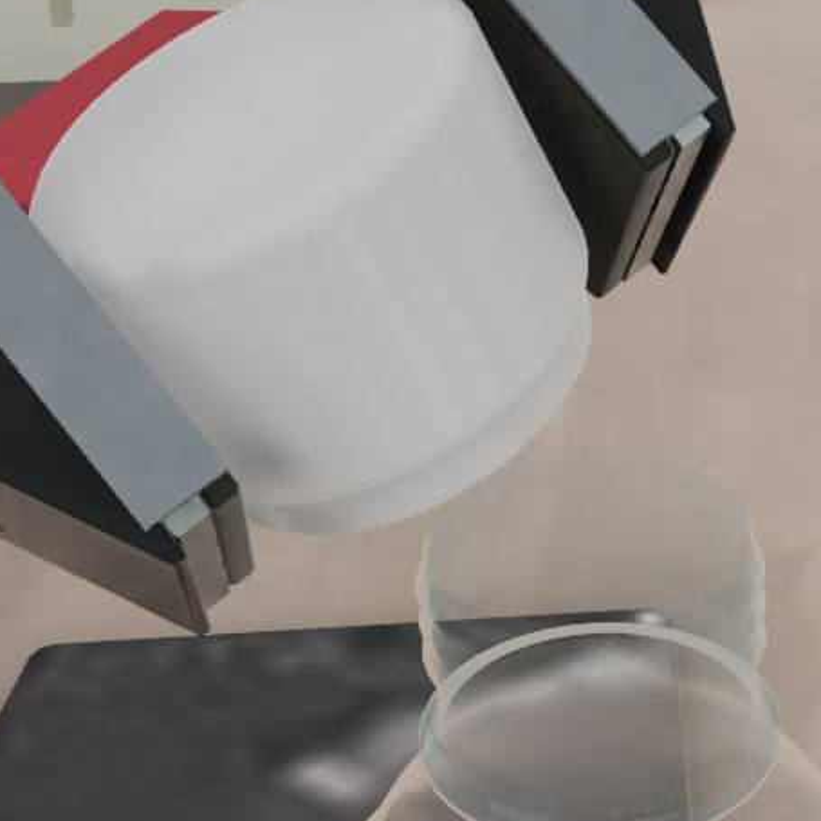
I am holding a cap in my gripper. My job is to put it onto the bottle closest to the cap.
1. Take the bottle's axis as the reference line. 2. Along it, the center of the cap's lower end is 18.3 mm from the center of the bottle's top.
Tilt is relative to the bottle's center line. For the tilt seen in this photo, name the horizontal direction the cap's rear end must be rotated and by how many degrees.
Right, 20°

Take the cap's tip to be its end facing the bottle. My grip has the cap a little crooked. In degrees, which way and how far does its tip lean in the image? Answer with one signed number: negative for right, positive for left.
-20°

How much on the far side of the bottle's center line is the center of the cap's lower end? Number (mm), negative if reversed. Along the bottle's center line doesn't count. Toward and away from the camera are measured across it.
-5.5

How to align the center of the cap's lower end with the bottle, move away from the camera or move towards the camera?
Away
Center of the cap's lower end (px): (401, 387)
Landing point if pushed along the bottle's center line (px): (423, 607)

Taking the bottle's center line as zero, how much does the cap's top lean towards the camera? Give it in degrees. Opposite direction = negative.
11
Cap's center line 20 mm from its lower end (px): (270, 163)
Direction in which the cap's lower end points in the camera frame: [0.39, 0.69, 0.61]
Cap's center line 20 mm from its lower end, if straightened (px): (373, 114)
